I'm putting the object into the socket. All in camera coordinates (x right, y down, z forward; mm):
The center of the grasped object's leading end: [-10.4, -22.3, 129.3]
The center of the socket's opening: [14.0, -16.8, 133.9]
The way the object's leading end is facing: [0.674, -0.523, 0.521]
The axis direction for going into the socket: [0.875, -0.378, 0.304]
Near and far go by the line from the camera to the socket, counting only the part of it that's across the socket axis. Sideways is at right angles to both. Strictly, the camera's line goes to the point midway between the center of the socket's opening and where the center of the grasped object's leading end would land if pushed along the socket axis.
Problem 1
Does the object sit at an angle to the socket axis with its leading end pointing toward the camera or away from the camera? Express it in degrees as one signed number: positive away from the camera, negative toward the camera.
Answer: 16

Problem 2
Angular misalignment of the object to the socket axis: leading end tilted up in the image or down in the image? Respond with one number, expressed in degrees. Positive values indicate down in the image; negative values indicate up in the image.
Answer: -10

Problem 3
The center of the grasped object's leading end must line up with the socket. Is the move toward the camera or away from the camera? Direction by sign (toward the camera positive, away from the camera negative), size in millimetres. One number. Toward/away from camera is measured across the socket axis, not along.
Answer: 4

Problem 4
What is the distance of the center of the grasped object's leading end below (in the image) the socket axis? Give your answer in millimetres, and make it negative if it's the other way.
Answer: -14
